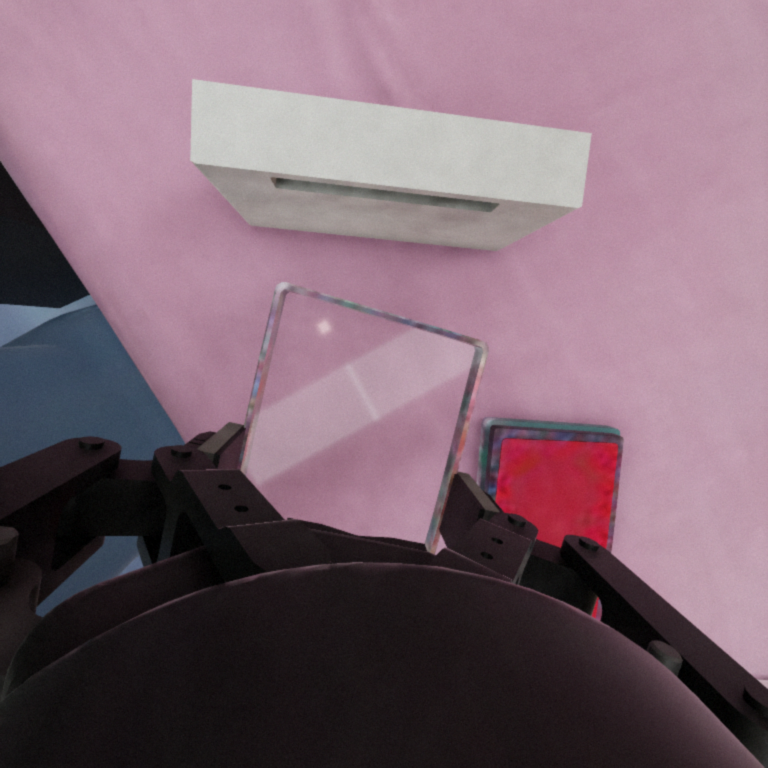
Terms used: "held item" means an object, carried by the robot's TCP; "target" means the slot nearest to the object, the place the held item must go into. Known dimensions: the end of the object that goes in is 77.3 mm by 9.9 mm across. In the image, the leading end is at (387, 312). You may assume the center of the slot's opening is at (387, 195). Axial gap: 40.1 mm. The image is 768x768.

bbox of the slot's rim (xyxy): [270, 176, 501, 212]
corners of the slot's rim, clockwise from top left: (270, 176), (501, 203), (490, 212), (275, 188)
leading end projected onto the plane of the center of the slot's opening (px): (396, 193)
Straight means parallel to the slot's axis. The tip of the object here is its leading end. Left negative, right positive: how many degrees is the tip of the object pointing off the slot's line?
12°
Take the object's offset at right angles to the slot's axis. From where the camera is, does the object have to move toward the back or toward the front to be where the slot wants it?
back
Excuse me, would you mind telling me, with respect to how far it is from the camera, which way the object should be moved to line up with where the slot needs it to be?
Farther from the camera
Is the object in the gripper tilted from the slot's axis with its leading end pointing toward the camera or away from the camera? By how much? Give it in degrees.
1 deg away
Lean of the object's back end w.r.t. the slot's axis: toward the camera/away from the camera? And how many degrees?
1 deg toward
